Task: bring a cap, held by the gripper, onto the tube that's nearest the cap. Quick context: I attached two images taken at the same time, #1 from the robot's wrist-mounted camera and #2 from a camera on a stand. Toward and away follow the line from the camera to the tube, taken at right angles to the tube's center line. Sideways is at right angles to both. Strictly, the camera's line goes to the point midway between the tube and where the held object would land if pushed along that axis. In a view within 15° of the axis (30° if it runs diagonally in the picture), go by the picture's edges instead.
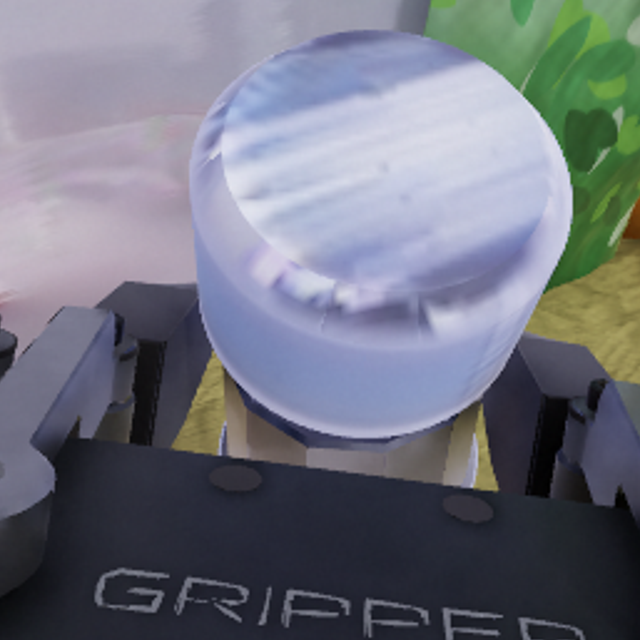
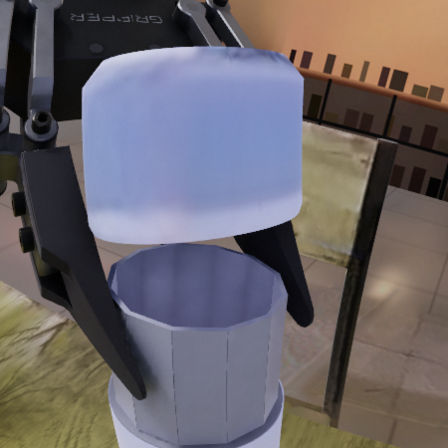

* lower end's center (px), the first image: [363, 281]
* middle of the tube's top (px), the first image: [358, 333]
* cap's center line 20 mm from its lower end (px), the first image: [377, 210]
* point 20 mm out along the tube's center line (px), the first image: [364, 250]
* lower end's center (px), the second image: [195, 216]
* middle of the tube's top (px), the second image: [196, 280]
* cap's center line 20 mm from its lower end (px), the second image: [192, 127]
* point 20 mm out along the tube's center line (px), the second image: [203, 199]
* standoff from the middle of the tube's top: 15 mm
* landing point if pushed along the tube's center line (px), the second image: [191, 276]
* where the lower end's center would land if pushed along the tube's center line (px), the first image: [358, 343]
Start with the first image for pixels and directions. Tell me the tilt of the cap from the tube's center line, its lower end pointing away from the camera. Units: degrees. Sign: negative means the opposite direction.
13.1
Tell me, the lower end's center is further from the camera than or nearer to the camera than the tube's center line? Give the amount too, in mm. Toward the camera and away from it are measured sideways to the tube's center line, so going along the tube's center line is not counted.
nearer, 2 mm
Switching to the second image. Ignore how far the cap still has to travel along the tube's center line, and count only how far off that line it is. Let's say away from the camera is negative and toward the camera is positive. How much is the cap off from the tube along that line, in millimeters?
-2 mm
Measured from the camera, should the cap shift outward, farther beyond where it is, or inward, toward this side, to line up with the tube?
Inward
